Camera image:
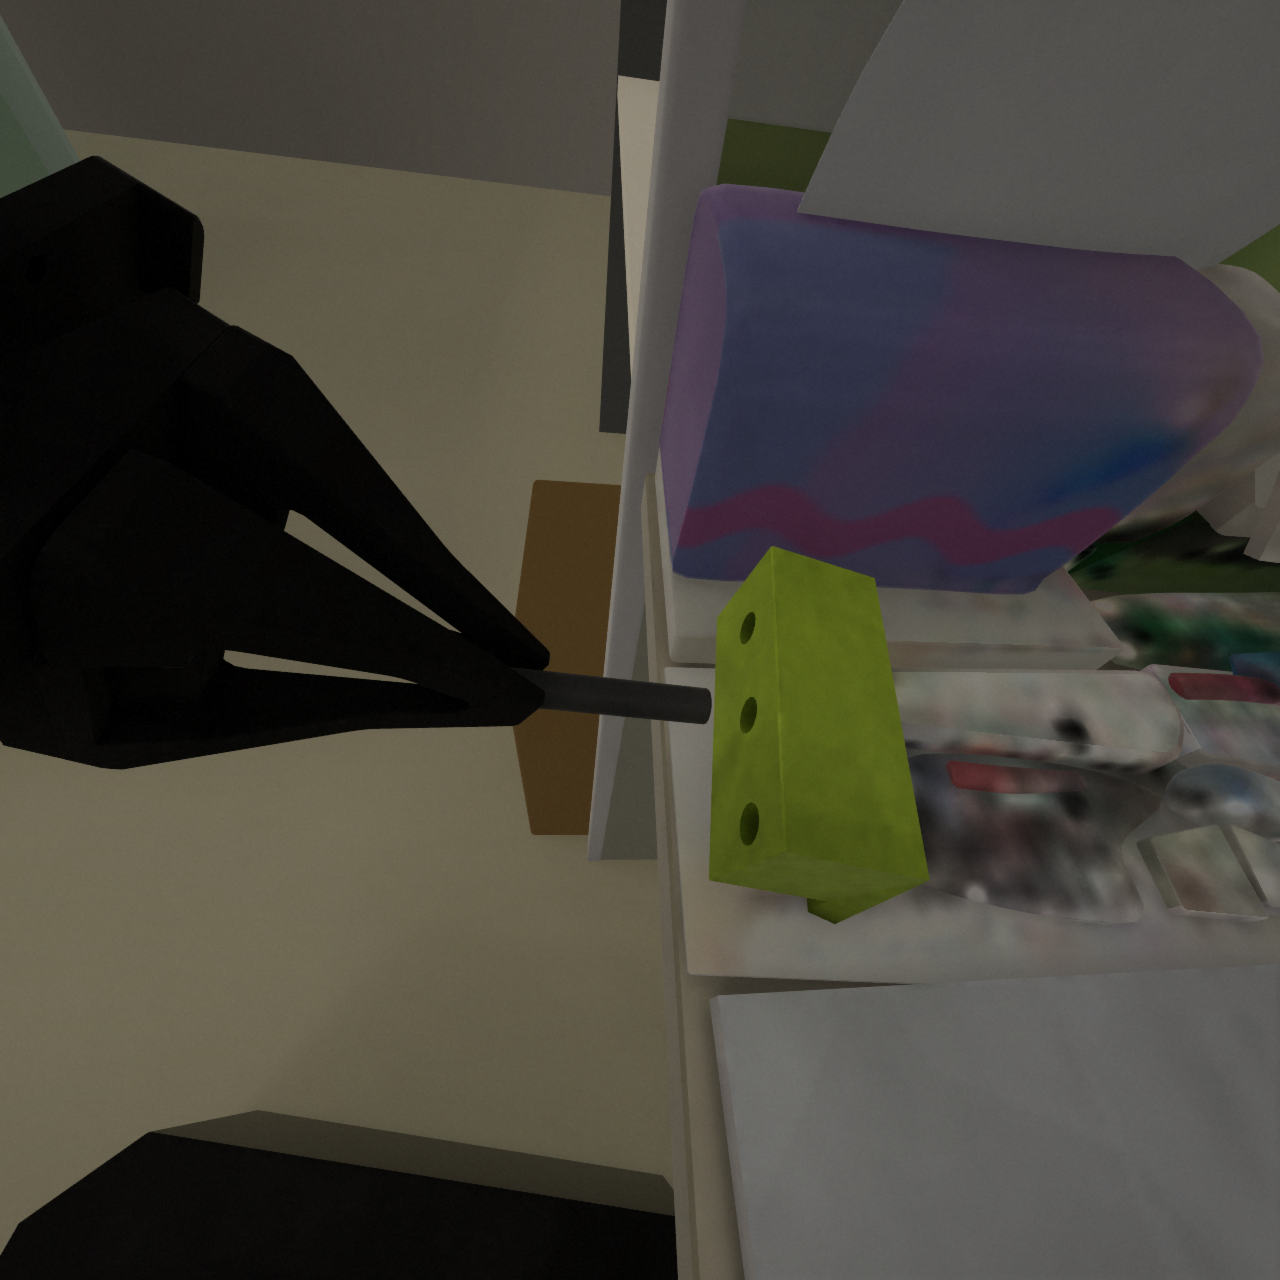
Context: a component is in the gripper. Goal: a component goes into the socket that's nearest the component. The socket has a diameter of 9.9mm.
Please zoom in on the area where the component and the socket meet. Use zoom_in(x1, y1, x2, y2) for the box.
zoom_in(570, 560, 860, 850)
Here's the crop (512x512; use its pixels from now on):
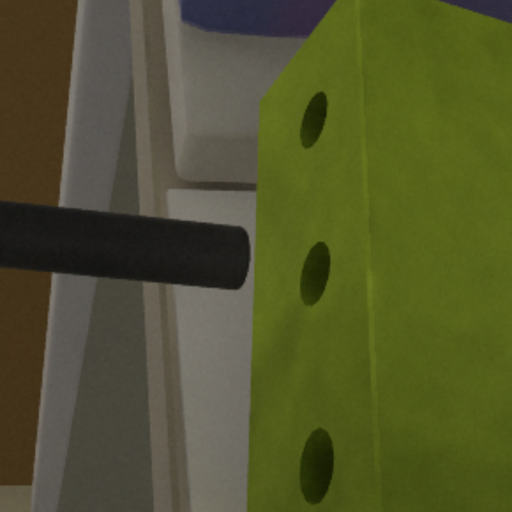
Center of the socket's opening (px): [314, 273]
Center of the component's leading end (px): [242, 258]
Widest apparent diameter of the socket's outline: 66 px
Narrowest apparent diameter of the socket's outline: 27 px
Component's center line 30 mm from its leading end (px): [31, 237]
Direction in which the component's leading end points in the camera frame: [0.98, 0.12, 0.16]
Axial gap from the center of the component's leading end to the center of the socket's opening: 13.2 mm
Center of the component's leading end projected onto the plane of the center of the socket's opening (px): [326, 279]
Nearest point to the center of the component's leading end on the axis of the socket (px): [232, 253]
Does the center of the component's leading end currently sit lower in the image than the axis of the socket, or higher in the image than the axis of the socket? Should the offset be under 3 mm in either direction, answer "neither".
neither
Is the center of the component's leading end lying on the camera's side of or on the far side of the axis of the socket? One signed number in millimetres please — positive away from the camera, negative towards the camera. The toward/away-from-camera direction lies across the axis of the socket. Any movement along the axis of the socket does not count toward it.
-4.5
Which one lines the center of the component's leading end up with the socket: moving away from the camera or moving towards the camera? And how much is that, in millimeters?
Away, 4.5 mm
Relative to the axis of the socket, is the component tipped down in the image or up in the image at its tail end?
Down
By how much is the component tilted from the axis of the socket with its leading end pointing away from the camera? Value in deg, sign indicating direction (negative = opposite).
-2.6
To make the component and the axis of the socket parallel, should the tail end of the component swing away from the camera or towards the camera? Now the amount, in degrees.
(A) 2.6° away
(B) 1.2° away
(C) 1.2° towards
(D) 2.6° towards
D
